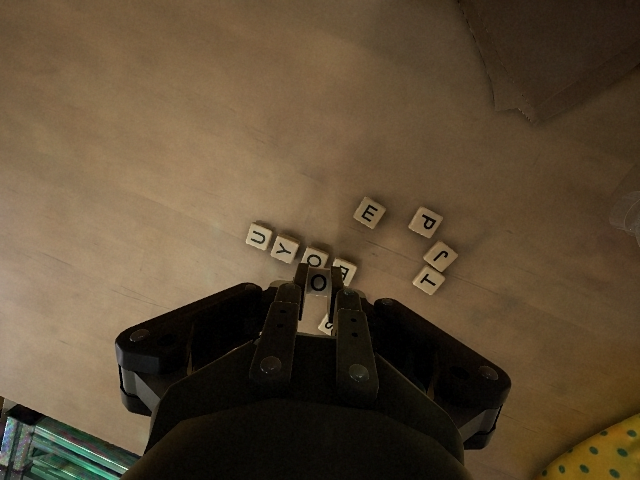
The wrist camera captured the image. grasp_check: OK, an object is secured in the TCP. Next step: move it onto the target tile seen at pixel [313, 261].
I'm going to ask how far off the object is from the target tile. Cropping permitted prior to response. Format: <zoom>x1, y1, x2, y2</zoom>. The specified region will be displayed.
<zoom>280, 220, 380, 320</zoom>
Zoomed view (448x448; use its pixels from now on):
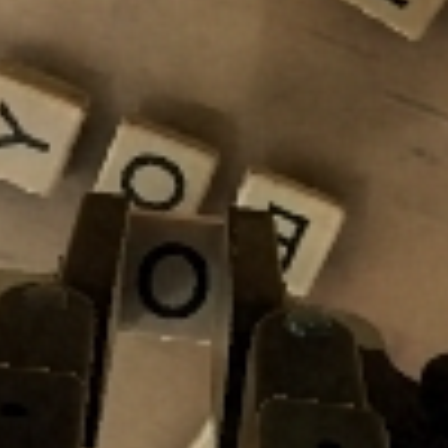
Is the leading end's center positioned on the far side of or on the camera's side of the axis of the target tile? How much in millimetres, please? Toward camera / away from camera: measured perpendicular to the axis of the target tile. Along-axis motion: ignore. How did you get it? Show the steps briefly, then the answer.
Leading end at (173, 272), target tile at (151, 184)
Gap along the axis ≈ 31.0 mm
Pushed straight on, it lands at (192, 202)
Its miss has a component of 3.7 px away from the camera
Scale that way ≈ 5.2 px/mm
Offset = 3.7 / 5.2 = 0.7 mm
=> 0.7 mm to the far side
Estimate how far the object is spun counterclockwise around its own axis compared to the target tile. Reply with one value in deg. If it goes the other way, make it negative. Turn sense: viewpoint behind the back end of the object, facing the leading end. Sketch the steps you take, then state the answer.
Across its leading end, its midline runs from (112, 265) to (234, 279)
Matched to the target tile, that would run from (116, 248) to (229, 295)
So it's rolled about 16° counterclockwise
=> 16
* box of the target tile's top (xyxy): [84, 117, 220, 250]
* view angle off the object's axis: 15°
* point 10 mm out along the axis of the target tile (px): (144, 204)
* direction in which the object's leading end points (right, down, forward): [0.05, -0.11, 0.99]
